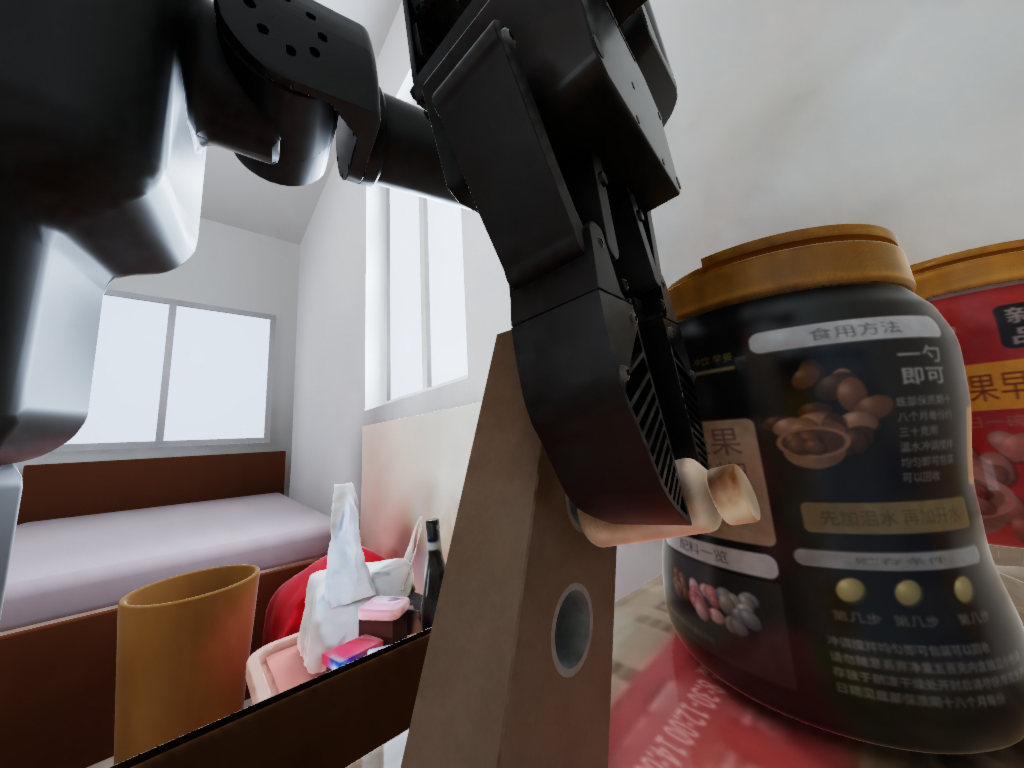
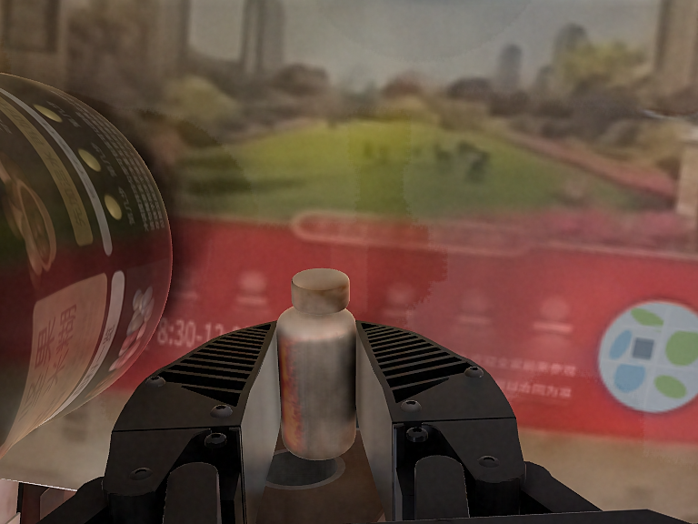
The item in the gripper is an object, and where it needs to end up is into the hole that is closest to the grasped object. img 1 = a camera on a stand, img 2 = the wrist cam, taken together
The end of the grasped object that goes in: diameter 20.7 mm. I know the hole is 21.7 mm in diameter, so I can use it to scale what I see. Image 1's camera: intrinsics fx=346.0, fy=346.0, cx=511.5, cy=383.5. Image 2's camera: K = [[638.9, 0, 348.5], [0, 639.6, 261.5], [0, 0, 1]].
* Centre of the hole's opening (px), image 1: [584, 495]
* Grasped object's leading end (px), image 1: [592, 515]
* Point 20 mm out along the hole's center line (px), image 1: [637, 498]
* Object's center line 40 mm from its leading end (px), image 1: [713, 491]
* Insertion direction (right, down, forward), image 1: [-0.76, 0.15, 0.64]
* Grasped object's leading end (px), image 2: [319, 439]
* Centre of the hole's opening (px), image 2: [298, 467]
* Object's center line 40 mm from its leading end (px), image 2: [316, 310]
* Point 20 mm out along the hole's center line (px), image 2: [296, 396]
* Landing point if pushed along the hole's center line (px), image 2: [319, 458]
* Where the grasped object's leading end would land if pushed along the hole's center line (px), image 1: [578, 514]
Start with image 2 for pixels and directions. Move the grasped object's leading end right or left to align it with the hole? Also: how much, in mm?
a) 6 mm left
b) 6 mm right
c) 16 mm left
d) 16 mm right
a
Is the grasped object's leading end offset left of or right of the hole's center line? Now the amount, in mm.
Right, 6 mm
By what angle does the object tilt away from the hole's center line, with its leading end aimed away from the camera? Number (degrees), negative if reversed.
14
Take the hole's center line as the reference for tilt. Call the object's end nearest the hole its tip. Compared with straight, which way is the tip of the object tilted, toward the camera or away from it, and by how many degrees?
Away from the camera, 14°
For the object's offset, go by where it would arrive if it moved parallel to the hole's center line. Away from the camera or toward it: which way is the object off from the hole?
away
